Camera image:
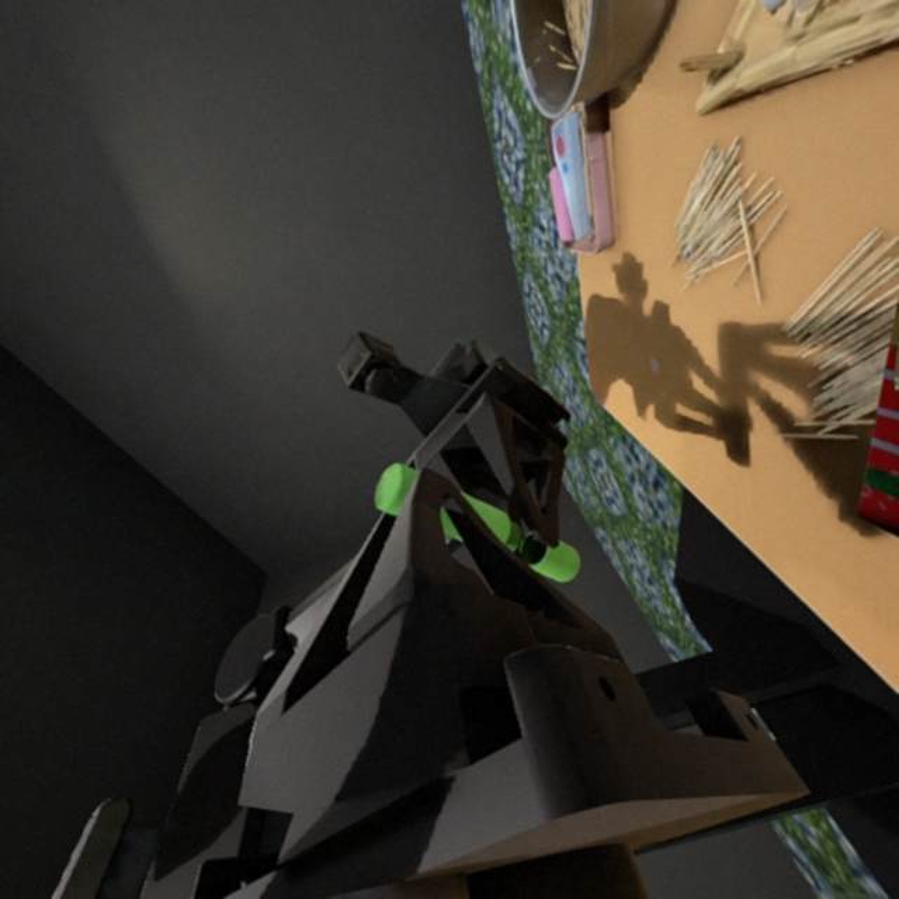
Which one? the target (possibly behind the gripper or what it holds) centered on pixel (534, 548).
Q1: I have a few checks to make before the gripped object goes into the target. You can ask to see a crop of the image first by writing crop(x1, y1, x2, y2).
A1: crop(450, 450, 600, 600)
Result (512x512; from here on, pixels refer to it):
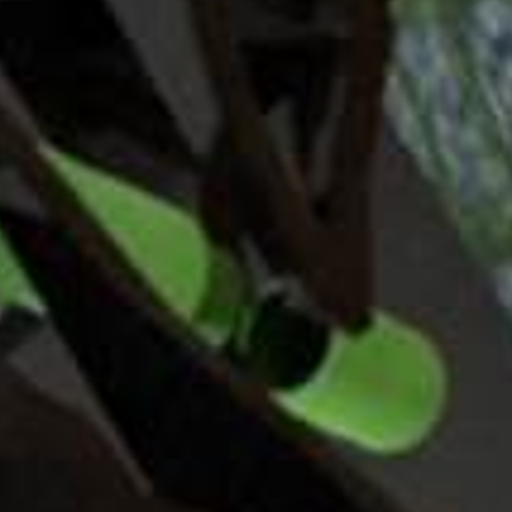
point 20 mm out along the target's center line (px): (192, 290)
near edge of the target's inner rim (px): (327, 357)
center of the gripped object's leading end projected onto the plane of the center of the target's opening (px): (285, 340)
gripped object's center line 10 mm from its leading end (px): (155, 278)
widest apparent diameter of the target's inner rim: 112 px
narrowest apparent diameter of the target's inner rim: 83 px
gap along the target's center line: 17.1 mm
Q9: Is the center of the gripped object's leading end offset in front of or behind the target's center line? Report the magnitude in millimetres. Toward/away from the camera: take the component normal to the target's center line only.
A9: 0.2 mm behind
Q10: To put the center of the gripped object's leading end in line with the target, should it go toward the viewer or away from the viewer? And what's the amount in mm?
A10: 0.2 mm toward
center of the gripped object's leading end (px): (204, 299)
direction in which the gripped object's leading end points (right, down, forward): [0.75, 0.41, 0.52]
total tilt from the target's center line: 4 degrees
